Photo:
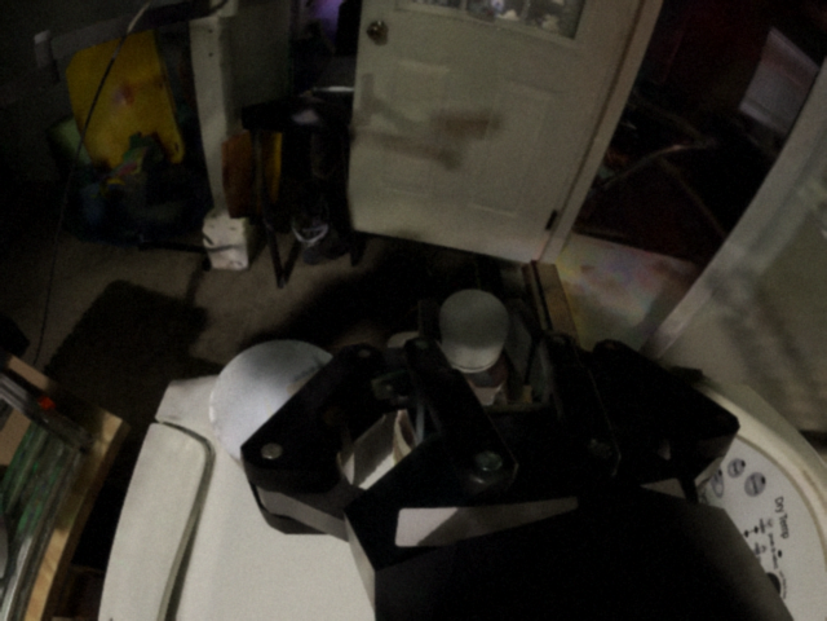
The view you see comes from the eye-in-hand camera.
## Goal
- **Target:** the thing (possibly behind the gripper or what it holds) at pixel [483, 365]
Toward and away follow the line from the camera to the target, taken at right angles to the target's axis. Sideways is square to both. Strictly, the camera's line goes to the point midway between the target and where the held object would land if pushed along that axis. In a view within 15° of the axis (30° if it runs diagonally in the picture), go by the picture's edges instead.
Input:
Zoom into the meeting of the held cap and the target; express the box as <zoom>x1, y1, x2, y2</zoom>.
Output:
<zoom>400, 280, 550, 430</zoom>
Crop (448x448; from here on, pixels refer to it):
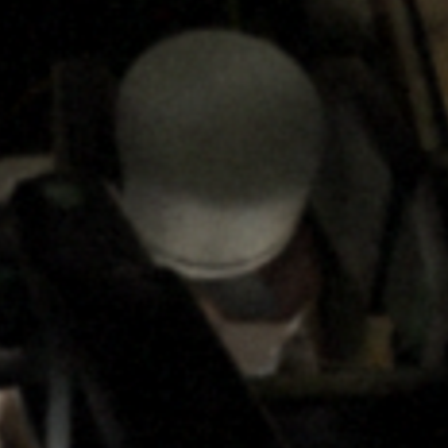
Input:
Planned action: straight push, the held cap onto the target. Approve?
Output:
No. Tilt the held cap's upper end 9.5° to the far side, pivoting on its bottom. Shift the held cap 10.8 mm right and 1.2 mm to the near side. Then push it straight on.
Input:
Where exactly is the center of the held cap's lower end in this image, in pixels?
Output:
(203, 185)
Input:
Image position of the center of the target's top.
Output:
(247, 256)
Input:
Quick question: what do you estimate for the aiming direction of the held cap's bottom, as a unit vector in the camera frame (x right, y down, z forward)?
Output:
[-0.04, 0.54, 0.84]
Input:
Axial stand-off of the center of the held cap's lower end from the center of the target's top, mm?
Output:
9.9 mm
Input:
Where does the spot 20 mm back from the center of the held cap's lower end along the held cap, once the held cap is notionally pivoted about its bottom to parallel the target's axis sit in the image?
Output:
(237, 99)
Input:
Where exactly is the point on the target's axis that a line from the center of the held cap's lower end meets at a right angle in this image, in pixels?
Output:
(265, 220)
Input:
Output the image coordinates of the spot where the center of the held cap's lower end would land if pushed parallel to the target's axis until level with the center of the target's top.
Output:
(187, 222)
